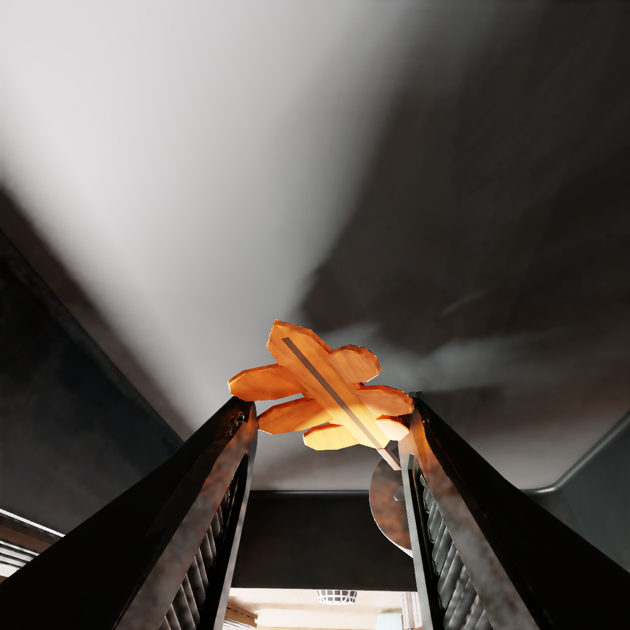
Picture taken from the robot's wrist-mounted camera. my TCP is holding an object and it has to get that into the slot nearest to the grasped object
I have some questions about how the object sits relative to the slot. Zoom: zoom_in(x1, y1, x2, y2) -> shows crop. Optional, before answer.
zoom_in(300, 380, 480, 560)
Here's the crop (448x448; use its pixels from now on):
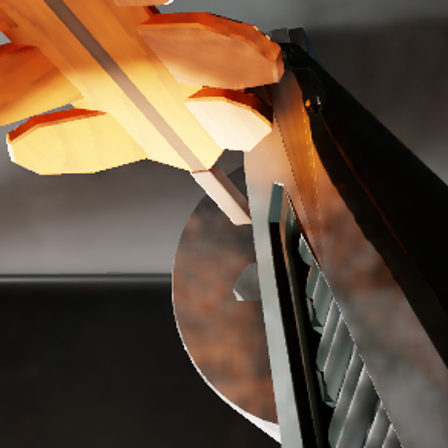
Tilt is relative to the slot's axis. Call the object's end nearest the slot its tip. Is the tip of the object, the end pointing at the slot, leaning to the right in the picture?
Yes
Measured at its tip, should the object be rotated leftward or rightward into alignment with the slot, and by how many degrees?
Leftward, 4°
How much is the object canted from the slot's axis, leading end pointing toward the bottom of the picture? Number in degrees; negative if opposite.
5
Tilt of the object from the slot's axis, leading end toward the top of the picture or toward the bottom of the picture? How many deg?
5 deg down
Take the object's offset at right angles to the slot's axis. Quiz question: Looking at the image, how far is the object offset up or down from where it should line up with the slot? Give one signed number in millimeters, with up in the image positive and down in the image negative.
+6 mm
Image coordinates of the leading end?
(244, 216)
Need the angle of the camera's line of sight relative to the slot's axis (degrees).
20
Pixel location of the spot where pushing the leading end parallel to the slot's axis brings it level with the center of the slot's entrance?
(256, 231)
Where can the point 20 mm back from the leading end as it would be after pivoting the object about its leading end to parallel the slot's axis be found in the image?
(187, 146)
